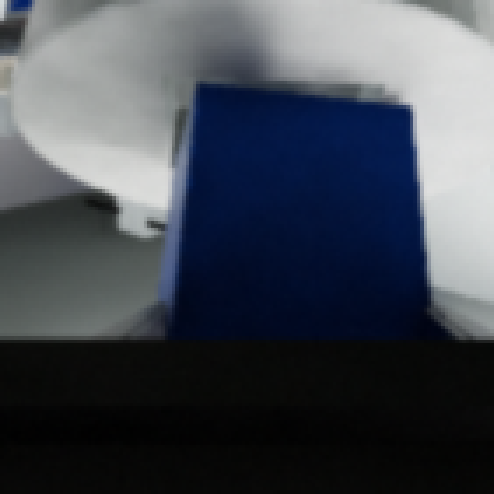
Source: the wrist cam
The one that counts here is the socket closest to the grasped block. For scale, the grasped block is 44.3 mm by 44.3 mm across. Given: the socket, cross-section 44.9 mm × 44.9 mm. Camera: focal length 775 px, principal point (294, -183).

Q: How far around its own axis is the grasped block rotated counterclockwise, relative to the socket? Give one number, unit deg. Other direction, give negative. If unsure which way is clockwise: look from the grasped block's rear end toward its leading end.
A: -7.9
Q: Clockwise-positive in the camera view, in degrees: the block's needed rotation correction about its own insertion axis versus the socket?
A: -7.9°
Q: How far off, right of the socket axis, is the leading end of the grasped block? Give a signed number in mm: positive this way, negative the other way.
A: 3.5
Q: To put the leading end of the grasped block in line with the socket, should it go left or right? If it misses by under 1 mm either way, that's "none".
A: Left
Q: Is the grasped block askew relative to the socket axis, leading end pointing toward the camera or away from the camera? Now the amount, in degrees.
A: 0.6 degrees toward
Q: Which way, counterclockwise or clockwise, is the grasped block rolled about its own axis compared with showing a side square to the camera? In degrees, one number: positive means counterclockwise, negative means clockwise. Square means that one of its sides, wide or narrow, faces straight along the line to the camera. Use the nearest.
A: -11.2
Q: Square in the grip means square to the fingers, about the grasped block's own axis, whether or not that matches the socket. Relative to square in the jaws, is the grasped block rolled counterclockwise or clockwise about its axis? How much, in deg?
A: 12.0 degrees clockwise
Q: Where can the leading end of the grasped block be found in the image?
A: (284, 139)
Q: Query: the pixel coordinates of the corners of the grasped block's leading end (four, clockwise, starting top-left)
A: (196, 80), (413, 105), (355, 186), (173, 168)
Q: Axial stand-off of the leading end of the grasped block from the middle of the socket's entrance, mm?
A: 1.8 mm
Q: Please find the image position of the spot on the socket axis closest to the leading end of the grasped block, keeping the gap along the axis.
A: (268, 138)
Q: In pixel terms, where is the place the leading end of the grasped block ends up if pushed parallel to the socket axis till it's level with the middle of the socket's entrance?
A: (285, 131)
